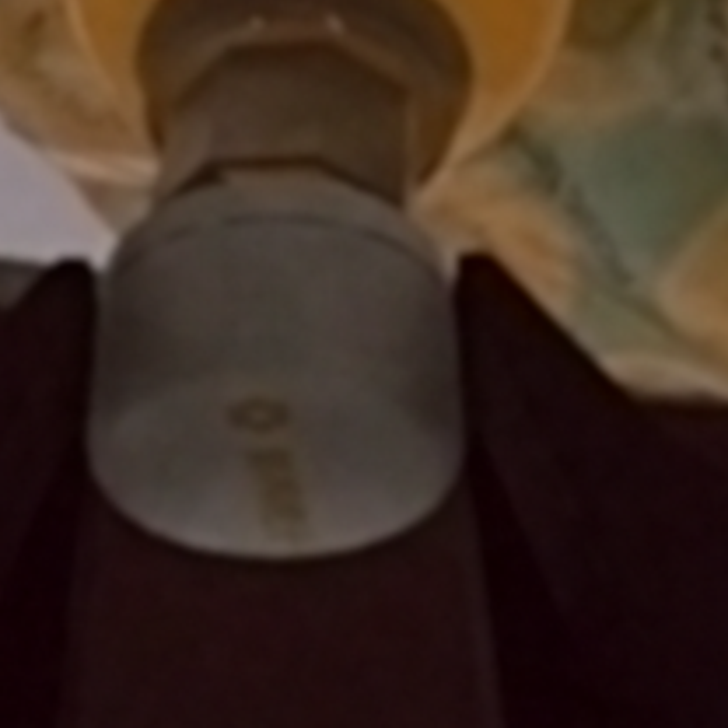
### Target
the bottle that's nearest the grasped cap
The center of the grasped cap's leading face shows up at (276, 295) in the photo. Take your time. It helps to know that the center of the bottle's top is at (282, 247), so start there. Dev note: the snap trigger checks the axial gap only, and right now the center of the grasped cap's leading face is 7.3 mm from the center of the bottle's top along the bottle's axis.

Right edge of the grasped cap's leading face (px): (450, 301)
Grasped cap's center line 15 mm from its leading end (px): (275, 435)
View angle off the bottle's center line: 49 deg
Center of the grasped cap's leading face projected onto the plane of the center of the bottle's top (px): (284, 235)
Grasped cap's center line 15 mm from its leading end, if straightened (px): (258, 433)
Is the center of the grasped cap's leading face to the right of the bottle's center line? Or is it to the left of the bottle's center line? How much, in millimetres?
Right, 0.1 mm
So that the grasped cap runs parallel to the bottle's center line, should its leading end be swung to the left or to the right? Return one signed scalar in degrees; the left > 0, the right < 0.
-5
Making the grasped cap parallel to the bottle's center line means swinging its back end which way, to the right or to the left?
Left
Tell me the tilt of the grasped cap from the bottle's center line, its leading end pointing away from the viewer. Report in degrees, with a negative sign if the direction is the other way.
-1
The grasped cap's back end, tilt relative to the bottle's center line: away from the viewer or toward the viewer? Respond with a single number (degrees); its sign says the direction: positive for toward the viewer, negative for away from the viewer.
-1
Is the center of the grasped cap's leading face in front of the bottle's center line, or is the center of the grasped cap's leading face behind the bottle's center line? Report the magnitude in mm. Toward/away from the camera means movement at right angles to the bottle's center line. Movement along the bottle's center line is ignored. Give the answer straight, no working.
In front, 1.7 mm
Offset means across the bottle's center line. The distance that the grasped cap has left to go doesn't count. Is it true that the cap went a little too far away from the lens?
No
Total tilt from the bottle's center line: 5 deg
